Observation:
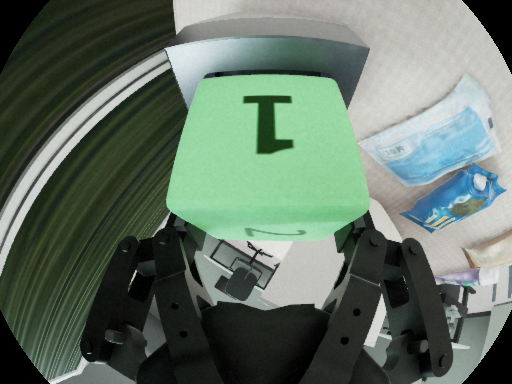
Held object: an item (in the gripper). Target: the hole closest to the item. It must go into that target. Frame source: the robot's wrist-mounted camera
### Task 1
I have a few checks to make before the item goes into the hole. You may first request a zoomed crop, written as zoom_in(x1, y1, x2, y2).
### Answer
zoom_in(150, 100, 400, 350)
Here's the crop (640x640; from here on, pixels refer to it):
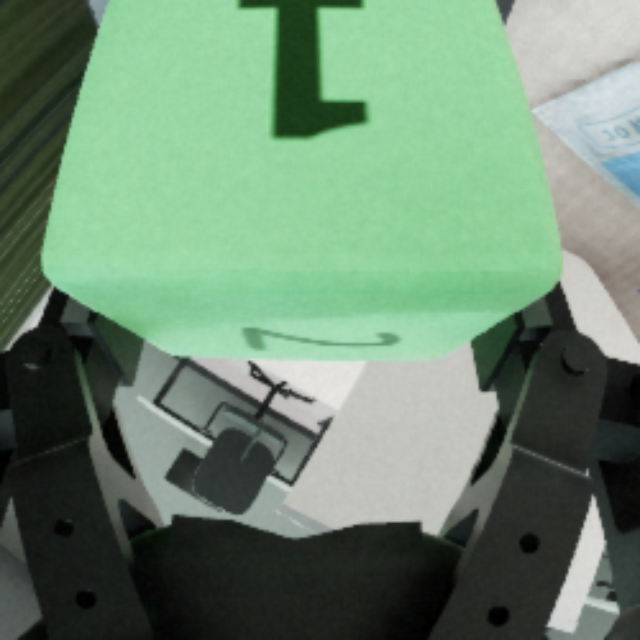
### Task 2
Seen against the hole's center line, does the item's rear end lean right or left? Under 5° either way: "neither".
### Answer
neither
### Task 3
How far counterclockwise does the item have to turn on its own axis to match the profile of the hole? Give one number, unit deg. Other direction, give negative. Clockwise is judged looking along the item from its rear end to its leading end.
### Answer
-1
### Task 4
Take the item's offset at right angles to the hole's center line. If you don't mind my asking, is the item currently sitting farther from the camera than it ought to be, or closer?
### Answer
closer
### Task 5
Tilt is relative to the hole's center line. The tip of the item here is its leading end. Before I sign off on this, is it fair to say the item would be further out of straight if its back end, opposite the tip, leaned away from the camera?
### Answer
Yes
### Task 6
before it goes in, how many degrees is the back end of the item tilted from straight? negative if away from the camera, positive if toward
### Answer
-2°
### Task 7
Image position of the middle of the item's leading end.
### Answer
x=306, y=47
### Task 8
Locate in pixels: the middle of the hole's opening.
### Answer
x=307, y=42
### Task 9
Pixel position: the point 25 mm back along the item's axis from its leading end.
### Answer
x=307, y=129
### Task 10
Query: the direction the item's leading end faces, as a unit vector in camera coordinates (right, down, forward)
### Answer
[0.03, -0.93, 0.37]
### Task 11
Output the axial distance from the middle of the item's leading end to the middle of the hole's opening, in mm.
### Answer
5.1
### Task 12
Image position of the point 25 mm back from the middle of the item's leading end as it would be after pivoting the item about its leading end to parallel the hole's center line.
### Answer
x=309, y=126
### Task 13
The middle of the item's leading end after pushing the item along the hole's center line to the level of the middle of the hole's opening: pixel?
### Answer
x=305, y=34
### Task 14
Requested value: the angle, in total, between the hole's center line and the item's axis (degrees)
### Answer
3
